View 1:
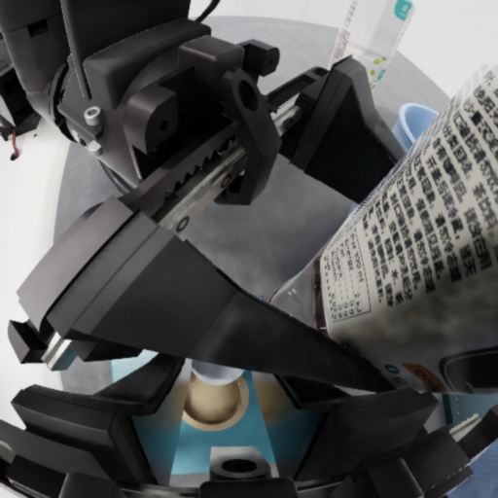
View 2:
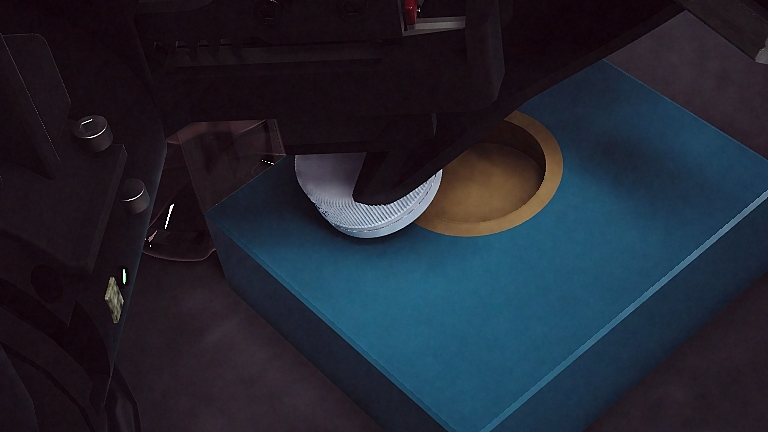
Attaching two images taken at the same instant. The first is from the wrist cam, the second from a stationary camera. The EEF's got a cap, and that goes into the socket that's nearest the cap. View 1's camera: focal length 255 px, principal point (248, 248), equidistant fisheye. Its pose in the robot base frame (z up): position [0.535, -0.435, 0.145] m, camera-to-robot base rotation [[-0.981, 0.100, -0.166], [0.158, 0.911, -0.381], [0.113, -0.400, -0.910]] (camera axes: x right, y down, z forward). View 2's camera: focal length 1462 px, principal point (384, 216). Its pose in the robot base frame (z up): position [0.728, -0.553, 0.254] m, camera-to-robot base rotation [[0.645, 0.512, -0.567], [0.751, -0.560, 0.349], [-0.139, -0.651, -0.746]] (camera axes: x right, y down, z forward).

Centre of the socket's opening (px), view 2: (473, 168)
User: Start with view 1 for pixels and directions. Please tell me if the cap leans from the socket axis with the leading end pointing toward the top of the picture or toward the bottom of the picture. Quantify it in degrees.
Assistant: 16° down
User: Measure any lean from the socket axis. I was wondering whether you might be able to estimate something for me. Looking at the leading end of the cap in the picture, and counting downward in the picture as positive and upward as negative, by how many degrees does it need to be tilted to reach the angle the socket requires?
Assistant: -16°
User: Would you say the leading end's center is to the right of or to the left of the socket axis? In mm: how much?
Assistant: 3.8 mm right
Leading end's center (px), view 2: (380, 180)
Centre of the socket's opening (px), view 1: (210, 396)
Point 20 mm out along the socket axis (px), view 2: (465, 107)
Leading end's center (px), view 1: (217, 356)
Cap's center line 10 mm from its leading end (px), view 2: (363, 157)
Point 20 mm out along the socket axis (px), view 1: (209, 402)
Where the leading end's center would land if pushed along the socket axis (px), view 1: (217, 356)
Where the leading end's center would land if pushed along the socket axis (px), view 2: (385, 203)
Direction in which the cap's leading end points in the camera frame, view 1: [-0.12, 0.64, 0.76]
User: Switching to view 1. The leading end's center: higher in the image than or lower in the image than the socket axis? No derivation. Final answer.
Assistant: Higher
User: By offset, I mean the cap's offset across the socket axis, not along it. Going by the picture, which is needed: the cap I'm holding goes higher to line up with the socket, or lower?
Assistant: lower
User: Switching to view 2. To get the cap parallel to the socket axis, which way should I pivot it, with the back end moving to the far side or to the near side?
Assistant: Far side
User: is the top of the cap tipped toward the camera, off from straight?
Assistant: yes
